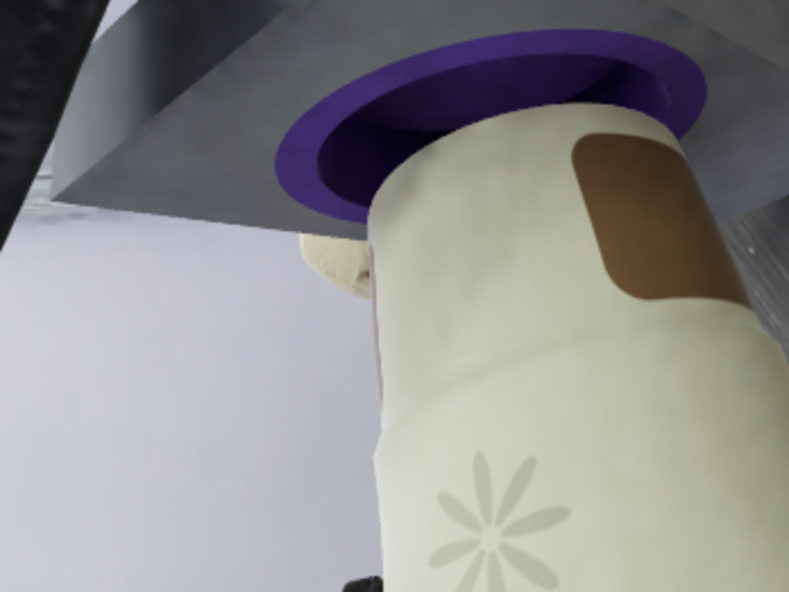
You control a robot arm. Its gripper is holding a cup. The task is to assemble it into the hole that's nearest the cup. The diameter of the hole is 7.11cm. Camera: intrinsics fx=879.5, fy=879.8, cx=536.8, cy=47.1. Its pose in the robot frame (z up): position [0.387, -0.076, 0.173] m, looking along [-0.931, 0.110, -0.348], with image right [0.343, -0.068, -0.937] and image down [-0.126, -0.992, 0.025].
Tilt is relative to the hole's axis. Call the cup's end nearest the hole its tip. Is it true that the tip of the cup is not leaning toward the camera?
Yes
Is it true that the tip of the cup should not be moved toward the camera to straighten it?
No
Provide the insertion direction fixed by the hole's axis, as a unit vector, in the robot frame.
[-0.42, 0.91, 0.00]
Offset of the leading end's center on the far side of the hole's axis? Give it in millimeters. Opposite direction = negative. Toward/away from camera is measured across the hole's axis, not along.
6.8
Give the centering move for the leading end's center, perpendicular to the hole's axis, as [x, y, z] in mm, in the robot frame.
[4.5, 2.0, 6.2]
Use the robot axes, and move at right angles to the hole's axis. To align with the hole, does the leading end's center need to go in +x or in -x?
+x
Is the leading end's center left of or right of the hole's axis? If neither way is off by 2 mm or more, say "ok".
Right
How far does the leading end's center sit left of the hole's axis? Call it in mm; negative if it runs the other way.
-4.2
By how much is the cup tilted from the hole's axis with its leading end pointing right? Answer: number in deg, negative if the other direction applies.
-1
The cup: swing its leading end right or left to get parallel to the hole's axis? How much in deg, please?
Right, 1°
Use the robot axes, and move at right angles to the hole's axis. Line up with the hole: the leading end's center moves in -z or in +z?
+z
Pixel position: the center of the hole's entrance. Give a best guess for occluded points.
(498, 145)
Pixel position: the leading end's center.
(528, 187)
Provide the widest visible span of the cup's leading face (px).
310 px
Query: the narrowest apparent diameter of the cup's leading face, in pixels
148 px
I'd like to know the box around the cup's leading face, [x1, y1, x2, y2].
[374, 96, 675, 259]
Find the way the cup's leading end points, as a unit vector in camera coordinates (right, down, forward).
[-0.21, -0.77, 0.60]
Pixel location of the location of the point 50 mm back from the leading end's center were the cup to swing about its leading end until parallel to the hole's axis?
(584, 450)
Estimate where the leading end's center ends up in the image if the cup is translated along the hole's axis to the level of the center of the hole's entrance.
(520, 154)
